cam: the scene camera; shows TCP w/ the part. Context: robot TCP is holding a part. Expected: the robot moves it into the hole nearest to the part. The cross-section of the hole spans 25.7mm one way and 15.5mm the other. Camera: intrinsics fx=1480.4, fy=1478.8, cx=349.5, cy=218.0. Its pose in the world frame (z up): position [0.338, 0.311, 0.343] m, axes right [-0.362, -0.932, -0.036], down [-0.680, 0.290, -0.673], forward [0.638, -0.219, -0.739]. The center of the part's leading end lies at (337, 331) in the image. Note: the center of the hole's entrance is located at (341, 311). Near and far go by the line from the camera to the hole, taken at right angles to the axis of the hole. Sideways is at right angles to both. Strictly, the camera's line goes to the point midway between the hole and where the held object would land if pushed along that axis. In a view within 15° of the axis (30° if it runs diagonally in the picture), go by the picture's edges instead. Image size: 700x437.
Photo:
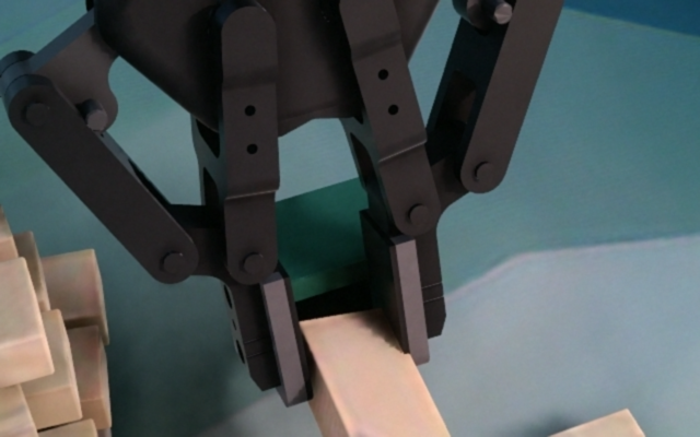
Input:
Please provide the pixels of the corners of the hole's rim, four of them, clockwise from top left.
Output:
(291, 303), (384, 273), (390, 319), (298, 348)
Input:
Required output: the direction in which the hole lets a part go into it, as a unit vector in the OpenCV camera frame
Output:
[-0.35, -0.53, 0.78]
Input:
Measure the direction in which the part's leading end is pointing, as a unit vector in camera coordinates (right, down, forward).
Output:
[-0.36, -0.71, 0.61]
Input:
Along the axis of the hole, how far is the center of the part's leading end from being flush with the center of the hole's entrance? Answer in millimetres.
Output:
6 mm
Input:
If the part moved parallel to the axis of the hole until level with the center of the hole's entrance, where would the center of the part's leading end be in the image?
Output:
(328, 316)
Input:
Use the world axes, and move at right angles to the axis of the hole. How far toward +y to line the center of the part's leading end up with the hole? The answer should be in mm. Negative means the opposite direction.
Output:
-4
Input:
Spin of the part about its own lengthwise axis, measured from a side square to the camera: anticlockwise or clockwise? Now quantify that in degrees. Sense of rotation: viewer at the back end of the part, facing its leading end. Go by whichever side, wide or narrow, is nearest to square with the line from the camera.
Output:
26° clockwise
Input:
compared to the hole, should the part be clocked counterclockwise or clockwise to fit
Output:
counterclockwise
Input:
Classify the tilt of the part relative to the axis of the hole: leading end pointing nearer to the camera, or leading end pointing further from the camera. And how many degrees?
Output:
14° nearer
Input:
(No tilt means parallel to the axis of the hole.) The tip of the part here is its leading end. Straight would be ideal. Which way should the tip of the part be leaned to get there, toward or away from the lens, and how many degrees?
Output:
Away from the lens, 14°
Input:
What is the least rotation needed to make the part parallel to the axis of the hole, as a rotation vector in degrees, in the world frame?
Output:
[0, 14, 0]
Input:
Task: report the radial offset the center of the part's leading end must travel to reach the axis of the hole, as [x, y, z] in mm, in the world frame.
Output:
[0.1, -3.6, 0.4]
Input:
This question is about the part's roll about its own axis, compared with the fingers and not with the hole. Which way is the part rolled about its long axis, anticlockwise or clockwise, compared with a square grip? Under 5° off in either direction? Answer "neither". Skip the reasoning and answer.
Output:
clockwise
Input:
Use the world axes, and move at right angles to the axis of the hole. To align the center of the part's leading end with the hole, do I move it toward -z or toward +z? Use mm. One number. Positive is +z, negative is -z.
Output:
0
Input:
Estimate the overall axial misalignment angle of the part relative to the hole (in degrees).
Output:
14
